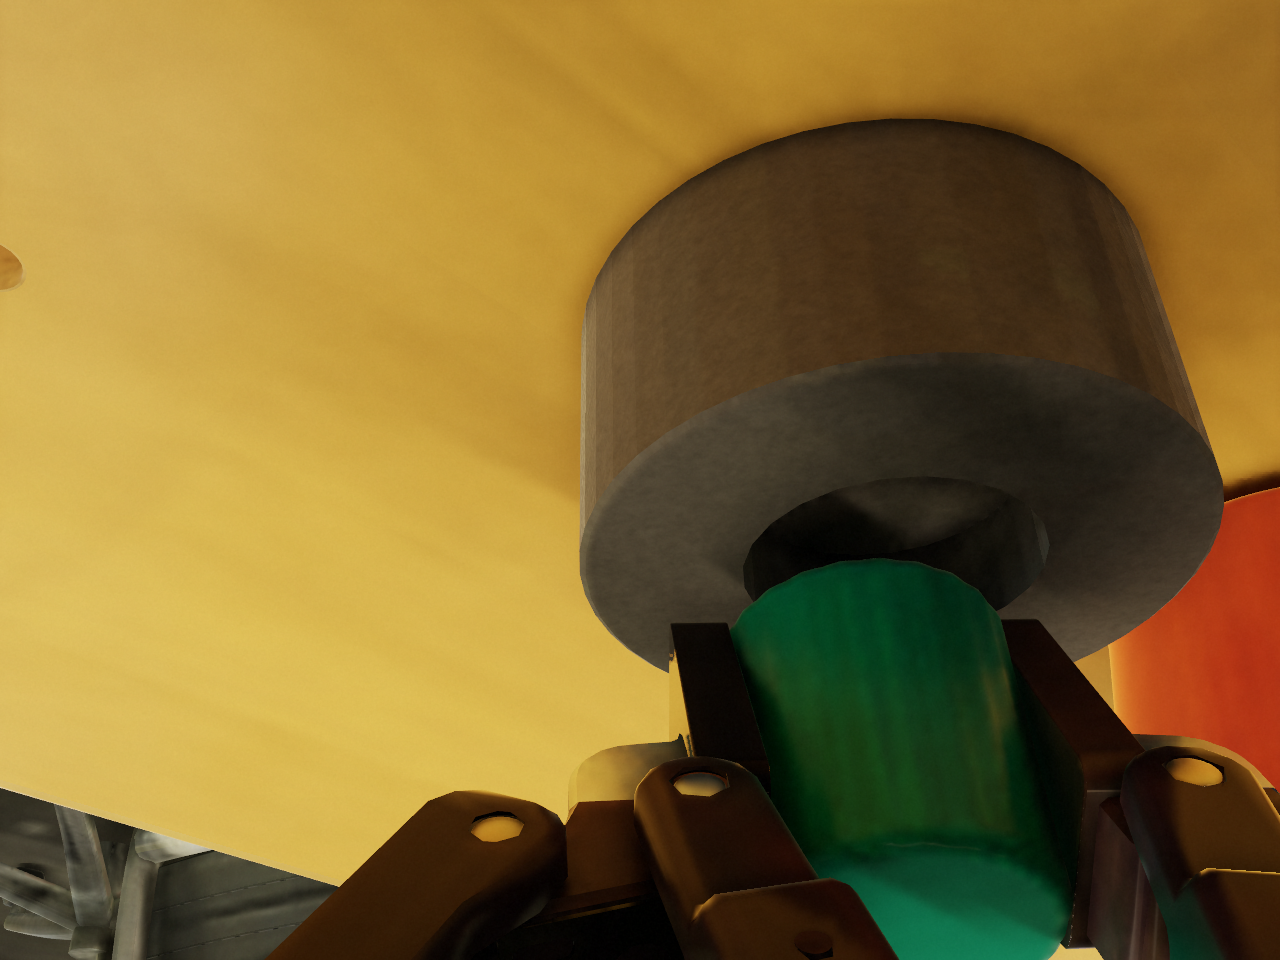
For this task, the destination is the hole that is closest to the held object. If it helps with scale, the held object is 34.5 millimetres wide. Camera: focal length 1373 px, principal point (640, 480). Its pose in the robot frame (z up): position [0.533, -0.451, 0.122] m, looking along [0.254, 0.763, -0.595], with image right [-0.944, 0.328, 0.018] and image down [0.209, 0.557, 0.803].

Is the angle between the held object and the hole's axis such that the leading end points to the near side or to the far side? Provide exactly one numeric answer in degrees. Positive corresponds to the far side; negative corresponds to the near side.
13

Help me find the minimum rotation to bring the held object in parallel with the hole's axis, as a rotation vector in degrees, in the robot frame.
[-12, 4, 0]

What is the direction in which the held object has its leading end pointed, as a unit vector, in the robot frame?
[0.07, 0.21, -0.97]

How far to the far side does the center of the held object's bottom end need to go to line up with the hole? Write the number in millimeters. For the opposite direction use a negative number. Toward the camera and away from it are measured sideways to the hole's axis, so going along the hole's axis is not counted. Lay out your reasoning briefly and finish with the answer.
Leading end at (859, 653), hole at (894, 566)
Gap along the axis ≈ 9.7 mm
Pushed straight in, it lands at (850, 585)
Its miss has a component of 13.6 px to the far side
Scale that way ≈ 4.25 px/mm
Offset = 13.6 / 4.25 = 3.2 mm
=> -3.2

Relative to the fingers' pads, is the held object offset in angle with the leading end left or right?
right

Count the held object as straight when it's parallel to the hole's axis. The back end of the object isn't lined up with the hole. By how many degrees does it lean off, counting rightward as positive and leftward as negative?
+2°

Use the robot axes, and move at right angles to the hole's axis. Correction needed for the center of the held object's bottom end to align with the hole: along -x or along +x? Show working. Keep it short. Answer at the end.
Move right ≈ 5.6 mm, along [-0.99, 0.13, 0.00]
Move to the far side ≈ -3.2 mm, along [0.13, 0.99, 0.00]
x: 5.6 × -0.99 + -3.2 × 0.13 = -6.0 mm
=> -x

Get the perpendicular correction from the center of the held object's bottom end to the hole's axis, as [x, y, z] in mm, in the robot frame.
[-6.0, -2.5, 0.0]

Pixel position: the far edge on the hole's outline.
(902, 640)

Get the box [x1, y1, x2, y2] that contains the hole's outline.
[742, 476, 1049, 642]

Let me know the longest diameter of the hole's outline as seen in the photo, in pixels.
308 px

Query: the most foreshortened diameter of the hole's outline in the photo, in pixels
163 px

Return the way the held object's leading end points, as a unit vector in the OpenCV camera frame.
[-0.01, -0.65, 0.76]

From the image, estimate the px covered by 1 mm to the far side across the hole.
4.3

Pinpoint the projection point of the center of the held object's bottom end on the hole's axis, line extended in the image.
(904, 635)
